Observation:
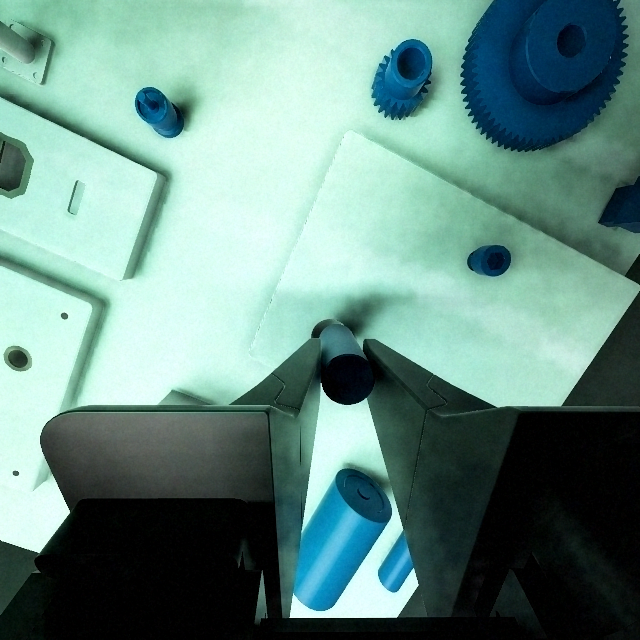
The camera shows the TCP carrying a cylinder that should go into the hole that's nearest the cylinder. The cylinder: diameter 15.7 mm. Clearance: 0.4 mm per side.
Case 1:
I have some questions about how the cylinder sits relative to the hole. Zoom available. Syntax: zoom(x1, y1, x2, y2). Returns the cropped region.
zoom(290, 310, 400, 420)
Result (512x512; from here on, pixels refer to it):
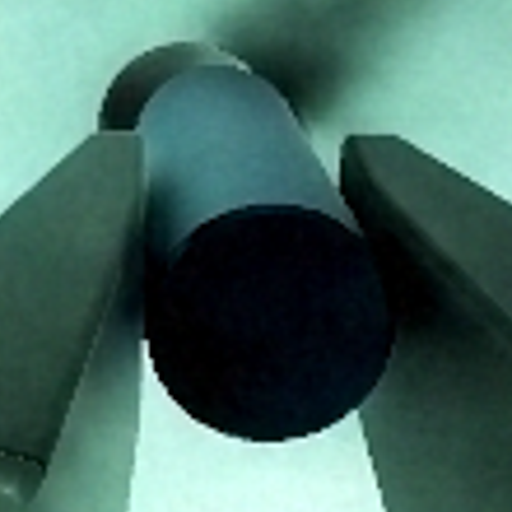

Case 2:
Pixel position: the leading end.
x=215, y=144

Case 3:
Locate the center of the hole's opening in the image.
x=185, y=126

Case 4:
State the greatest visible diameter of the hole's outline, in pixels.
172 px

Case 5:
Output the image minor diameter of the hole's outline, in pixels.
163 px

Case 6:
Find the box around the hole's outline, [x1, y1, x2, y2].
[100, 43, 270, 208]

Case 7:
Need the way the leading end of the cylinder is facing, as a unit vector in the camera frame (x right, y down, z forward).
[-0.02, -0.17, 0.99]

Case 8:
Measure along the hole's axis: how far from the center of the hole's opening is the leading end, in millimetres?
3 mm

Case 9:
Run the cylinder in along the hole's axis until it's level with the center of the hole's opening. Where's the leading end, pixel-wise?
x=213, y=134

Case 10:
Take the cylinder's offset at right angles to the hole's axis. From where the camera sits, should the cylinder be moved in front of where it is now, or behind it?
in front

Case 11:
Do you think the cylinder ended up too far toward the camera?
No

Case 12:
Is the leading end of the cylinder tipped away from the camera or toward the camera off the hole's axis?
away

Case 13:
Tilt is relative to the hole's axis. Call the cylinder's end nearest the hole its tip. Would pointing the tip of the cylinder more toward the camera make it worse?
No

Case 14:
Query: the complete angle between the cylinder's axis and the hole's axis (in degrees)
3°
